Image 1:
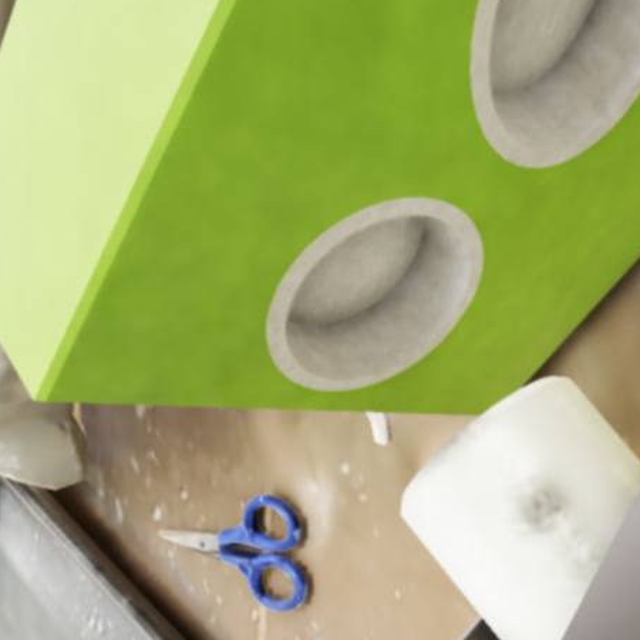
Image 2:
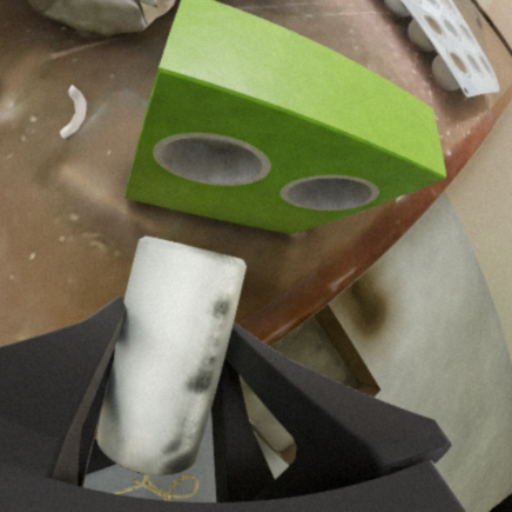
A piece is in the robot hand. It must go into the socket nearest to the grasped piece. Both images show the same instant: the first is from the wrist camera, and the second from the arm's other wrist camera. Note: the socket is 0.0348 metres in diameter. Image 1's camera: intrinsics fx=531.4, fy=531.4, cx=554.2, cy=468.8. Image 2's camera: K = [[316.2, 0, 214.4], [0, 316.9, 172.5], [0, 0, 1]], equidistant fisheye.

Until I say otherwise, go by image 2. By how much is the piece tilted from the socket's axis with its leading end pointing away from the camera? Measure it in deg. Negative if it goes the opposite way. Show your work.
Leading end at (193, 248)
50 mm back along its center line: (158, 395)
If it were straight, that would be at (171, 404)
The difference has a component of 5.8 px further from the camera
At about 0.98 px/mm, that's 5.8 / 0.98 = 5.9 mm
Its back end leans asin(5.9 / 50) = 7° that way, so its leading end points nearer to the camera
Final answer: -7
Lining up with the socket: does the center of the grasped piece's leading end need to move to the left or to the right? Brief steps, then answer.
Leading end at (193, 248), socket at (211, 163)
Gap along the axis ≈ 29.8 mm
Pushed straight in, it lands at (206, 161)
Its miss has a component of 4.6 px to the left
Scale that way ≈ 2.94 px/mm
Offset = 4.6 / 2.94 = 1.6 mm
Final answer: Right
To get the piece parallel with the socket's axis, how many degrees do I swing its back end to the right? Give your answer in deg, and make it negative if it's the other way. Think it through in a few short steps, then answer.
Leading end at (193, 248)
50 mm back along its center line: (158, 395)
If it were straight, that would be at (171, 404)
The difference has a component of 14.4 px to the left
At about 3.25 px/mm, that's 14.4 / 3.25 = 4.4 mm
Its back end leans asin(4.4 / 50) = 5° that way, so its leading end points to the right
Final answer: 5
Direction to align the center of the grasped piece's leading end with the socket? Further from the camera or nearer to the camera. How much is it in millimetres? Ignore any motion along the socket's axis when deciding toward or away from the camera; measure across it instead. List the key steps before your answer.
Image 2: leading end at (193, 248), socket at (211, 163)
Image 1: leading end at (483, 442), socket at (386, 306)
Let g be the gap along the axis, d the offset away from image 2's camera, and s the offset to the right in image 2
s ≈ -1.6 mm
In image 2 it looks 26.8 mm out along the axis: 0.91 g + 0.41 d = 26.8
In image 1 it looks -1.7 mm across the axis (right is positive): 0.63 d + 0.78 s = -1.7
Solving: g = 29.8 mm, d = -0.7 mm
Final answer: Further, 0.7 mm
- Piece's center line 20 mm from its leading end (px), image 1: (563, 539)
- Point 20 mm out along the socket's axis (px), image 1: (455, 390)
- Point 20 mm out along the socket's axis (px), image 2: (202, 220)
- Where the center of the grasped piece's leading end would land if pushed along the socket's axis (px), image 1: (379, 313)
